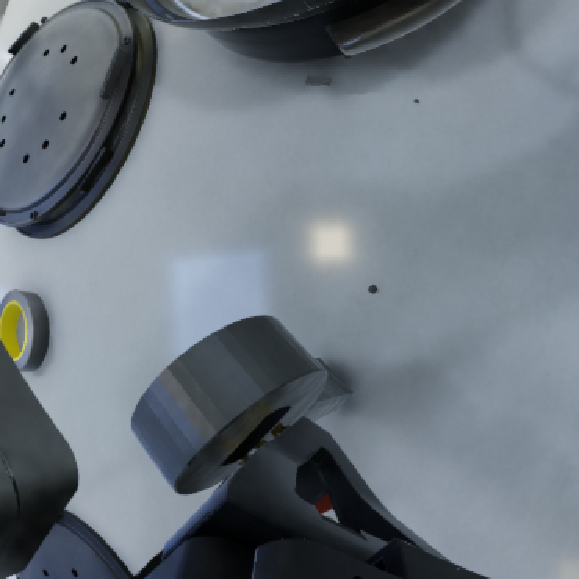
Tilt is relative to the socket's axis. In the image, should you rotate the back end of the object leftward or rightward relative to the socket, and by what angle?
Leftward, 4°

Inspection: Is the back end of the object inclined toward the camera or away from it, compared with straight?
The back end is inclined 5° away from the camera.
